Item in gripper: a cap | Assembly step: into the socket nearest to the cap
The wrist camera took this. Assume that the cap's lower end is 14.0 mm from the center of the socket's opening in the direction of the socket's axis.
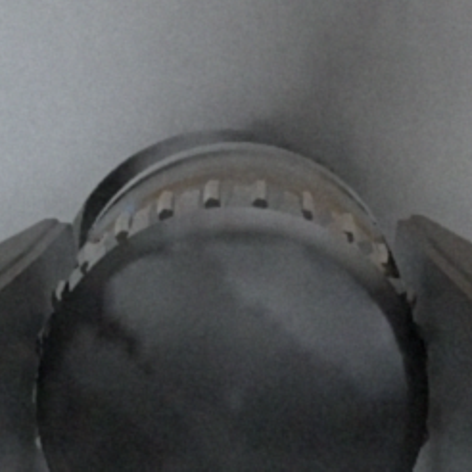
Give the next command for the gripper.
Shift the cap 2 mm left and 4 mm away from the camera. Then slide it straight in.
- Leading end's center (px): (236, 297)
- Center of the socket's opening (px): (222, 290)
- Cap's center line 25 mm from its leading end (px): (233, 387)
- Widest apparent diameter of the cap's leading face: 319 px
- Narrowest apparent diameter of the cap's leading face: 309 px
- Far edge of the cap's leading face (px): (227, 451)
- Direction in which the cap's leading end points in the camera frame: [-0.05, -0.08, 1.00]
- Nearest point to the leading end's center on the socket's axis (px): (219, 333)
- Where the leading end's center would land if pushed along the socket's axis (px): (238, 258)
